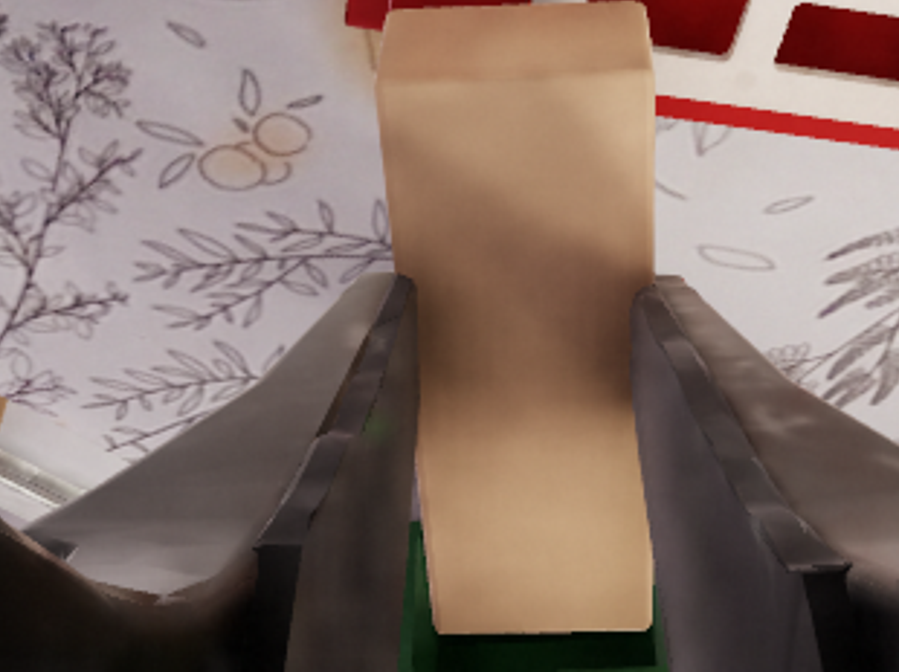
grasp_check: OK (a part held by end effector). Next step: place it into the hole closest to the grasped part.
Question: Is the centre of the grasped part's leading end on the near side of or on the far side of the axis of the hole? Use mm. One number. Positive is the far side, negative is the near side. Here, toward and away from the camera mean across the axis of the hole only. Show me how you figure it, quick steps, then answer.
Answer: Leading end at [542, 586], hole at [538, 596]
Gap along the axis ≈ 2.8 mm
Pushed straight in, it lands at [543, 598]
Its miss has a component of 2.7 px to the near side
Scale that way ≈ 7.45 px/mm
Offset = 2.7 / 7.45 = 0.4 mm
Final answer: -0.4

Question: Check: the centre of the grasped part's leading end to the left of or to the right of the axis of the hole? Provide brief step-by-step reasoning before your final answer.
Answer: Leading end at [542, 586], hole at [538, 596]
Gap along the axis ≈ 2.8 mm
Pushed straight in, it lands at [543, 598]
Its miss has a component of 5.6 px right
Scale that way ≈ 8.26 px/mm
Offset = 5.6 / 8.26 = 0.7 mm
Final answer: right

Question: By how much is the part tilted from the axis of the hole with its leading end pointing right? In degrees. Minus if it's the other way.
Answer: -1

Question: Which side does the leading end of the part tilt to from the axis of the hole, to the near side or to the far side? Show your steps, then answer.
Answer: If it were straight, the part would be seen about 31° from end-on
It's seen about 41° from end-on
Its rear end leans 41 - 31 = 10° to the far side, so its leading end points to the near side
Final answer: near side

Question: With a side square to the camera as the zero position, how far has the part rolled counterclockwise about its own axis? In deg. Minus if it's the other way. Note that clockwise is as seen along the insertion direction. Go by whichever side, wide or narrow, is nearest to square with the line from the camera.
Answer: -2
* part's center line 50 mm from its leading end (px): [525, 252]
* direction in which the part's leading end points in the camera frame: [0.05, 0.85, 0.53]
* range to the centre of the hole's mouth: 18.9 cm
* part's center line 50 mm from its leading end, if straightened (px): [520, 307]
